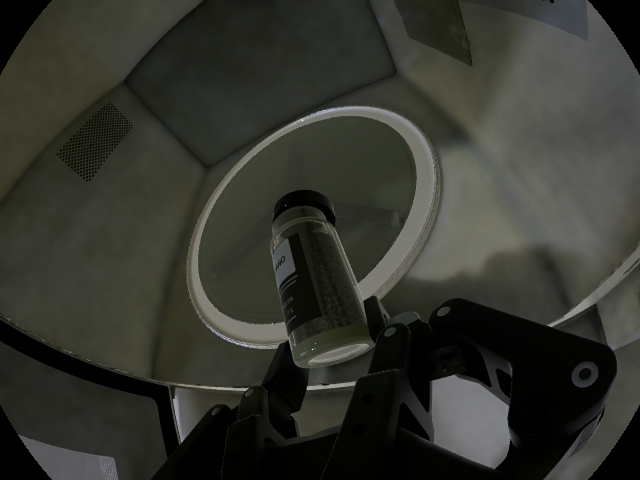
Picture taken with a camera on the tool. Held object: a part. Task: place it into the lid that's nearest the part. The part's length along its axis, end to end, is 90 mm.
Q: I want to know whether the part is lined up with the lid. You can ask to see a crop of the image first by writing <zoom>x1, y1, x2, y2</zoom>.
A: <zoom>130, 130, 420, 420</zoom>
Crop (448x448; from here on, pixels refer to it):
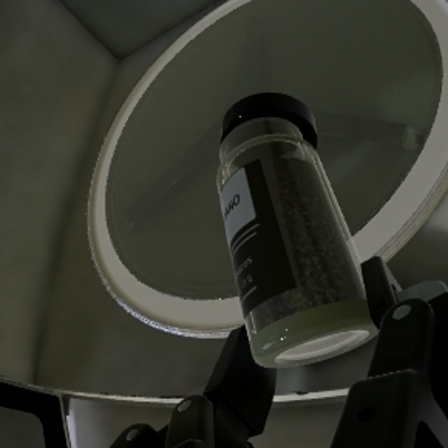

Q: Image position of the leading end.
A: (261, 149)

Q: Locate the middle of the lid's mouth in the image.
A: (269, 145)

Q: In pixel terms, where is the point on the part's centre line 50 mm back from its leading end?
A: (290, 246)

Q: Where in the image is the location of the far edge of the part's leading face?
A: (263, 176)

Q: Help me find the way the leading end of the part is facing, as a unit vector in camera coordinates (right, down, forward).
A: [-0.26, -0.73, 0.63]

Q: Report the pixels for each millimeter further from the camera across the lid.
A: 1.5

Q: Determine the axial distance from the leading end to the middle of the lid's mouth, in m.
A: 0.0057 m

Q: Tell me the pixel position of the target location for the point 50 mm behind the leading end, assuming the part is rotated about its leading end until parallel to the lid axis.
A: (264, 251)

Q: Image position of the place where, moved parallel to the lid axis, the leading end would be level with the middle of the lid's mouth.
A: (261, 140)

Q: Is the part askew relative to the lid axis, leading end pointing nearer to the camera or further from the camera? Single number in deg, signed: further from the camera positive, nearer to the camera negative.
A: 2

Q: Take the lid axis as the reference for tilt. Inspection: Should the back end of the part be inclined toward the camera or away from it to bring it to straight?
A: The back end should be inclined 2° away from the camera.

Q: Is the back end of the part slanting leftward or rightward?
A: It slants rightward.

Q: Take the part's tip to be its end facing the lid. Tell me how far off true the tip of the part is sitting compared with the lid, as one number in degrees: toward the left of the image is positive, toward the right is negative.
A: 11°

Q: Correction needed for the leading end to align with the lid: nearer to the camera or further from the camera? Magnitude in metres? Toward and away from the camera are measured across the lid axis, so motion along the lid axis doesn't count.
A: Further, 0.0035 m

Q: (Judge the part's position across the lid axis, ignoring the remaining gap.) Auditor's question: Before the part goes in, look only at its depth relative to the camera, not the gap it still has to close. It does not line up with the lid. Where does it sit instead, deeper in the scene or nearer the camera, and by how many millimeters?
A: Nearer the camera, 3.5 mm

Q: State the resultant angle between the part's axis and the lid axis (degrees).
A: 11 deg
